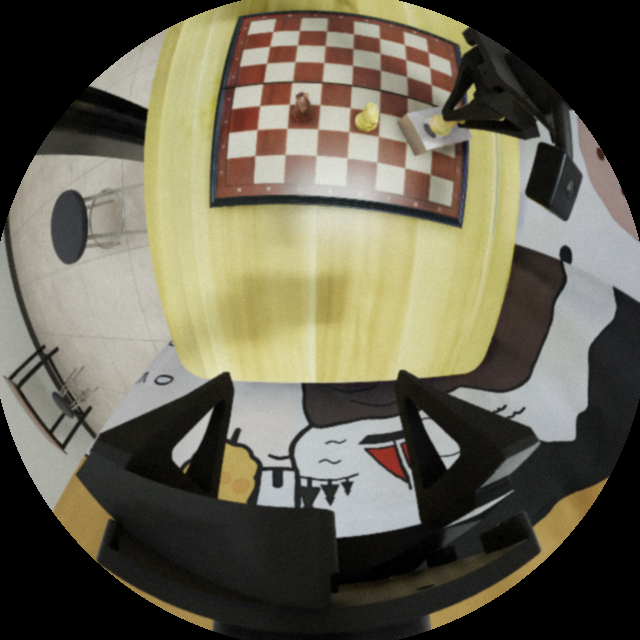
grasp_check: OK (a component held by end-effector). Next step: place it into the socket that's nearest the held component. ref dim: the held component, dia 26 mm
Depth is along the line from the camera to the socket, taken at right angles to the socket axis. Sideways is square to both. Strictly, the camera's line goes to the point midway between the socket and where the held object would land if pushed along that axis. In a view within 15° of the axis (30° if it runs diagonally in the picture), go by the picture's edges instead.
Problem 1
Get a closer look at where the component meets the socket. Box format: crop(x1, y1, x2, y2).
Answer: crop(390, 70, 490, 170)
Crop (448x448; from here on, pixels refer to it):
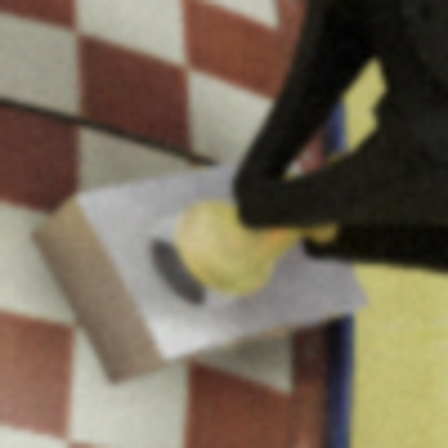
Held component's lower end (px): x=212, y=254
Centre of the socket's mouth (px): x=197, y=260
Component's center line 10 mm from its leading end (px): x=238, y=240
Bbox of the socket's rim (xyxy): [149, 215, 242, 308]
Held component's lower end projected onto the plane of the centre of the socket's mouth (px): x=198, y=262
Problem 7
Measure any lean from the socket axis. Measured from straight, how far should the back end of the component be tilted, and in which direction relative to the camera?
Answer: 14°, toward the camera
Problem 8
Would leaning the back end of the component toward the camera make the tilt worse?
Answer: No
